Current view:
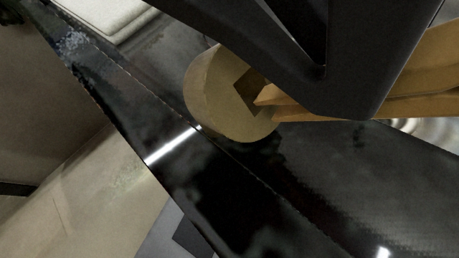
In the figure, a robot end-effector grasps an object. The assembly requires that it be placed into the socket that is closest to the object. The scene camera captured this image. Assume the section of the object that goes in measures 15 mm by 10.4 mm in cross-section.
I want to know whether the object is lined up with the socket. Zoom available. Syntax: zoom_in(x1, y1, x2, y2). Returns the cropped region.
zoom_in(200, 20, 330, 150)
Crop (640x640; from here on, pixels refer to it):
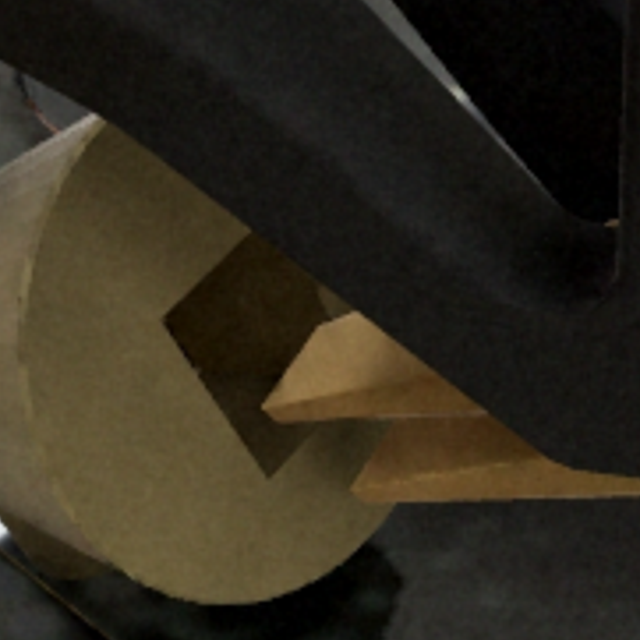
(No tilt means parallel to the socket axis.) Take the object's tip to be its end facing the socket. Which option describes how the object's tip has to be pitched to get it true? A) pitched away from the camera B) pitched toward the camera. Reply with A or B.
B
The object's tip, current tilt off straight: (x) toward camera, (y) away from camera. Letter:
y
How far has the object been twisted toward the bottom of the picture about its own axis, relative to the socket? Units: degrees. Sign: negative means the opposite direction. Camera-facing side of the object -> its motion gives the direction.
+8
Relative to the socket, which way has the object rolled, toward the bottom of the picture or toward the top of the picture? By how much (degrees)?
8° down
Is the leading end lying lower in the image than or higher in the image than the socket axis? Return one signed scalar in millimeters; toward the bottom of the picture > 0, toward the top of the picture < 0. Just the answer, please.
+6.0
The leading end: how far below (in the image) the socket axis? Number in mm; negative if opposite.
+6.0
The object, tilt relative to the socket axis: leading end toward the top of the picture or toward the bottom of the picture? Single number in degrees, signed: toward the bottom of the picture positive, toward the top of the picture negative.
+10
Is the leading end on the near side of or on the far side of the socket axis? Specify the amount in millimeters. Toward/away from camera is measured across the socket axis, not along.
5.1 mm to the far side
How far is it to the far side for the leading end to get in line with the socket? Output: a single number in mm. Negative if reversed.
-5.1
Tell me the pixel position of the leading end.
[341, 415]
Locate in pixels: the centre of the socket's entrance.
[270, 351]
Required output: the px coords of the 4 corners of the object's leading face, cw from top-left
[318, 325], [416, 423], [364, 503], [260, 407]
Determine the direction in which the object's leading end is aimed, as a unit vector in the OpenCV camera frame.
[-0.34, -0.04, 0.94]
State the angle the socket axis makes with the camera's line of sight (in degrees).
38
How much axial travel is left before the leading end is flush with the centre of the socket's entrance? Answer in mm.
5.8 mm
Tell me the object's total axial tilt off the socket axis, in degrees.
14
